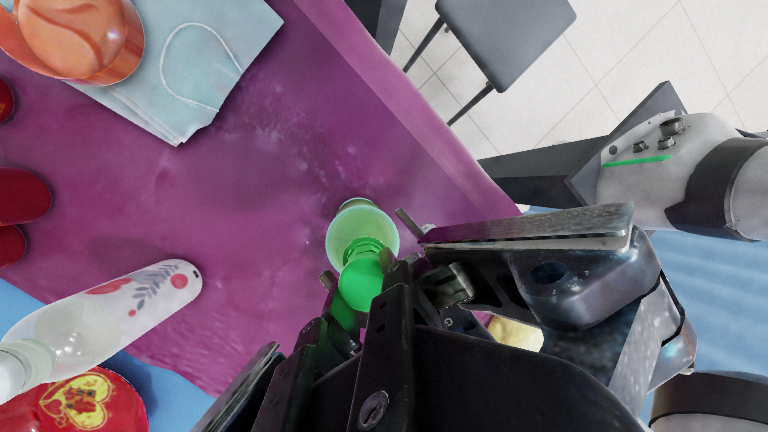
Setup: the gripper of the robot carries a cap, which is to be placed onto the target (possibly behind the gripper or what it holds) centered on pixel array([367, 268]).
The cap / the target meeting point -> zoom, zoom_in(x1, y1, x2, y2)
zoom_in(320, 230, 420, 330)
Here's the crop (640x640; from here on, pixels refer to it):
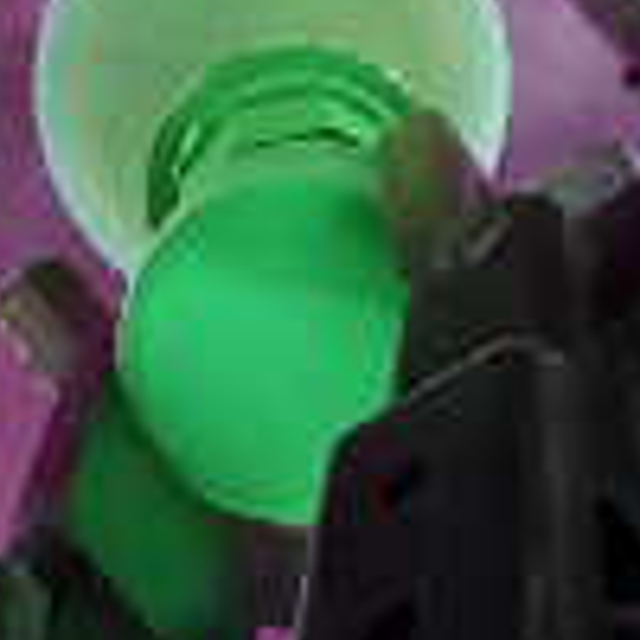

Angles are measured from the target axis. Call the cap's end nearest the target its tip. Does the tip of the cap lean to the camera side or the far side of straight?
It leans to the far side, by 7.0°.

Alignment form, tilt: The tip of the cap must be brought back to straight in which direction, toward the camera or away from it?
The tip must be brought back 7.0° toward the camera.

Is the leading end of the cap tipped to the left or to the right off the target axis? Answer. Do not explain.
Right

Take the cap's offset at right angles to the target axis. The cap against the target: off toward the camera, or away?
away

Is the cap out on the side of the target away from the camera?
Yes
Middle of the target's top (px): (306, 249)
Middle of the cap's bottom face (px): (309, 297)
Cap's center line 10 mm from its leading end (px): (298, 333)
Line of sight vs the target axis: 21.3°
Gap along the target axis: 5 mm
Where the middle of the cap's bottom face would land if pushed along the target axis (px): (305, 275)
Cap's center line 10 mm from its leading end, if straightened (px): (317, 343)
